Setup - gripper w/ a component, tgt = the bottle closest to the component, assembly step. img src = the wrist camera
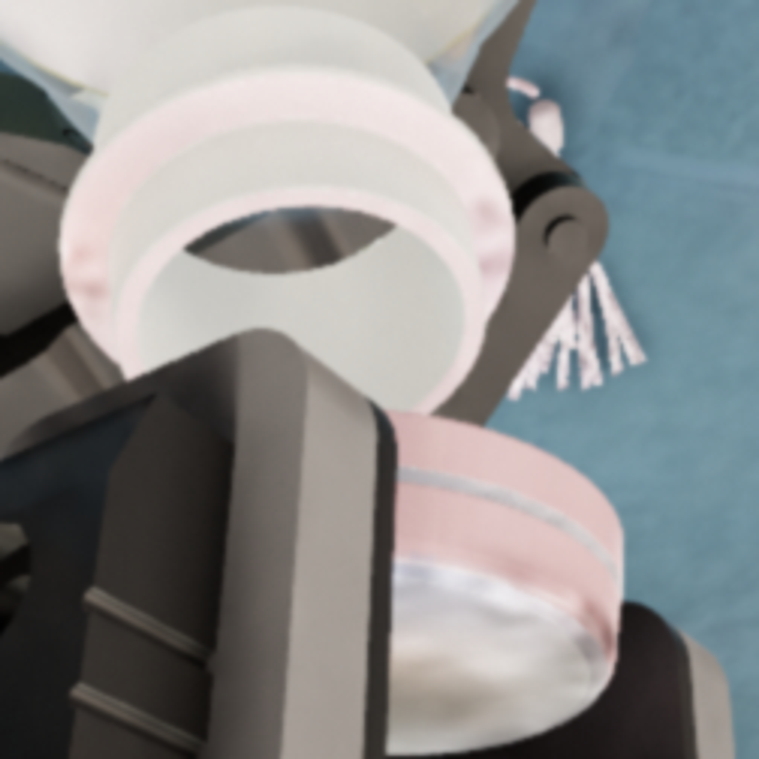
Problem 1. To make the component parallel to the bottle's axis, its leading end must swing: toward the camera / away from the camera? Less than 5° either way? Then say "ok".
Away
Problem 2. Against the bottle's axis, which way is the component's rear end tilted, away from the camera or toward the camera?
Away
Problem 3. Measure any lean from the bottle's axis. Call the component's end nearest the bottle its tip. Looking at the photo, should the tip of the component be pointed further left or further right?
It should be pointed further left.
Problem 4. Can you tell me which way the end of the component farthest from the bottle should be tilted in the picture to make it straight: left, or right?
Right
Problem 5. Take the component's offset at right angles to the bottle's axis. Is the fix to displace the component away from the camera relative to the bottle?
Yes
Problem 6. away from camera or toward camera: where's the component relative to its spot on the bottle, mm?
toward camera, 3.8 mm
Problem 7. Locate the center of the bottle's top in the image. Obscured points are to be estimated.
(305, 335)
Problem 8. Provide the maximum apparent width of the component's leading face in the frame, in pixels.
496 px
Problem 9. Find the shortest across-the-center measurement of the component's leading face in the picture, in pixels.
231 px
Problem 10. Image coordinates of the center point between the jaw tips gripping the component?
(386, 656)
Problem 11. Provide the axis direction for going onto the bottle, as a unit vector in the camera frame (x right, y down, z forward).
[-0.20, -0.76, 0.62]
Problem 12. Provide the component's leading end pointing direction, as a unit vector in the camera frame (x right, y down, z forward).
[0.02, -0.87, 0.49]
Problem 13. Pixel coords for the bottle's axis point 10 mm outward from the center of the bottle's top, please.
(321, 445)
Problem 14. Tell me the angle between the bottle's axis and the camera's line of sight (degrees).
44°
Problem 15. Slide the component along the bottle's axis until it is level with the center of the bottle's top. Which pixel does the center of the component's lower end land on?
(336, 288)
